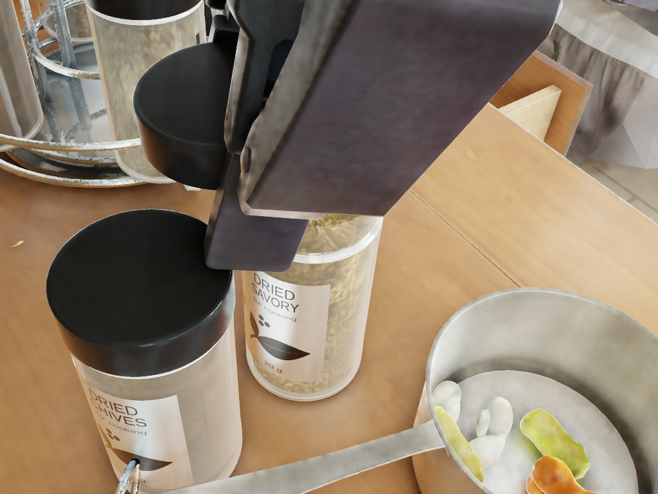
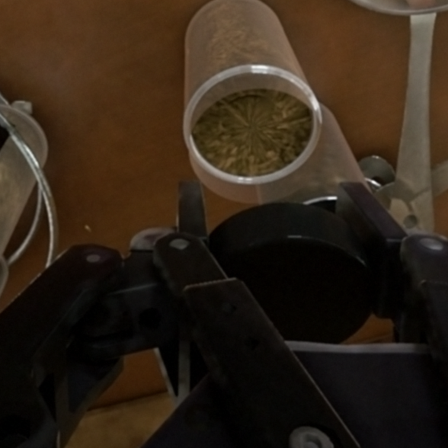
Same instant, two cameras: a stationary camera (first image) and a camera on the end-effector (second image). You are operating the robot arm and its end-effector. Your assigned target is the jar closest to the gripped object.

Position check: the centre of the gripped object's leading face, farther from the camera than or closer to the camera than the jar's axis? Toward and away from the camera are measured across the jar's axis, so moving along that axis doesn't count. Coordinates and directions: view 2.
Farther
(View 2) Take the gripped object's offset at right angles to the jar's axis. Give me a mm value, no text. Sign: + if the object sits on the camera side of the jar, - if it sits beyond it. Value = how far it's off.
-23
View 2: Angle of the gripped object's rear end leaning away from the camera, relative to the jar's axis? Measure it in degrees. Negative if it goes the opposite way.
2
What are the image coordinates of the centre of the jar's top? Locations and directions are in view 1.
(311, 204)
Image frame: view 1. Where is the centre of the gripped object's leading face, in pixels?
(231, 130)
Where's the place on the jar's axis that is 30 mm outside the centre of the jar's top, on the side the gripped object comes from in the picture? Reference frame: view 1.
(315, 122)
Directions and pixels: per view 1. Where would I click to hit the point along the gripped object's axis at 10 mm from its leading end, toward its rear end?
(228, 97)
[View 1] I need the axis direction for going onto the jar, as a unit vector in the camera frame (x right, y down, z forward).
[-0.06, 0.68, 0.73]
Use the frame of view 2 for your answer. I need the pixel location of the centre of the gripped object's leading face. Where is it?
(279, 264)
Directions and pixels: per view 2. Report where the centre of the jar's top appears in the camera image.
(252, 130)
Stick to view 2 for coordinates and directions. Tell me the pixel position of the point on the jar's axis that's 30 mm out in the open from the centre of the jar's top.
(264, 189)
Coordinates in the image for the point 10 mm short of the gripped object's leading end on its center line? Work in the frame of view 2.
(285, 294)
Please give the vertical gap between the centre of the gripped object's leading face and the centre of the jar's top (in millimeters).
33
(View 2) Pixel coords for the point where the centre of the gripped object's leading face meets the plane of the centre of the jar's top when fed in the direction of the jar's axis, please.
(264, 189)
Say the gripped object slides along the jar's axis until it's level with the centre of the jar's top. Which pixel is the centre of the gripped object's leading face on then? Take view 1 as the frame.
(237, 224)
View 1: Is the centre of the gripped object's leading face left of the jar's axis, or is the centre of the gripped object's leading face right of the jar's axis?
Left
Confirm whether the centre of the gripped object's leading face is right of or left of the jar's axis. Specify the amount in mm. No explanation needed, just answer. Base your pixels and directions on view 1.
22 mm left
